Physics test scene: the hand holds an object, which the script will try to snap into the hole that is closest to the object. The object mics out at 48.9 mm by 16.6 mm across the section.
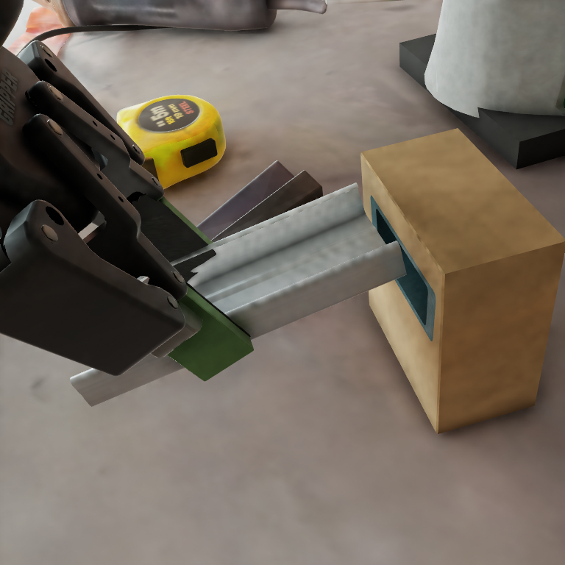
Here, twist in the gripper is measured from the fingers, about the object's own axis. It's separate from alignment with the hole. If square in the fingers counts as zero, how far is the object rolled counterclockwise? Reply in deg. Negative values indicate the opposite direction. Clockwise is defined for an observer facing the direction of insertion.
3
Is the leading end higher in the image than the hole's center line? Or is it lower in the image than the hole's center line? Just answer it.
Higher
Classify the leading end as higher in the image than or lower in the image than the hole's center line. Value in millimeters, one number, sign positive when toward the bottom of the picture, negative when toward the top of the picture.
-16
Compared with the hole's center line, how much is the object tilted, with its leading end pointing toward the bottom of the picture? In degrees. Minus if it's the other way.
-8
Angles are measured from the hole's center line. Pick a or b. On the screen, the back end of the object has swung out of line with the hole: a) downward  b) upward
a
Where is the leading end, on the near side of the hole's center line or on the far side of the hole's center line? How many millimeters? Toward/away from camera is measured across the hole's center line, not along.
Near side, 2 mm
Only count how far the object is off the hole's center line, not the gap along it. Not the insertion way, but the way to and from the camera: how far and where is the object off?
2 mm too close to the camera
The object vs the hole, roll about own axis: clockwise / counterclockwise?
Counterclockwise
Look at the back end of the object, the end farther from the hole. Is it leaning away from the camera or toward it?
Away
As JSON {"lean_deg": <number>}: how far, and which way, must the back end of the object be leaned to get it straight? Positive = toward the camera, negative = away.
{"lean_deg": 6}
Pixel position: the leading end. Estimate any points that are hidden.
(380, 227)
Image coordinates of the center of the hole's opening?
(400, 265)
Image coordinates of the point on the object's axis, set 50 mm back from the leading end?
(262, 277)
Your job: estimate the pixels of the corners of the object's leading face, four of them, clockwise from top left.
(355, 181), (399, 244), (408, 278), (364, 213)
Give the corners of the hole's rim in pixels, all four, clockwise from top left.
(376, 206), (427, 287), (426, 329), (377, 247)
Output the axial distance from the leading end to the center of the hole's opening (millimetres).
4 mm
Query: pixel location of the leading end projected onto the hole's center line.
(389, 268)
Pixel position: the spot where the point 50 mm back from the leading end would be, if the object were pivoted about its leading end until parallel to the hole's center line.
(256, 259)
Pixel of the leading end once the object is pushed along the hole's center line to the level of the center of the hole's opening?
(391, 224)
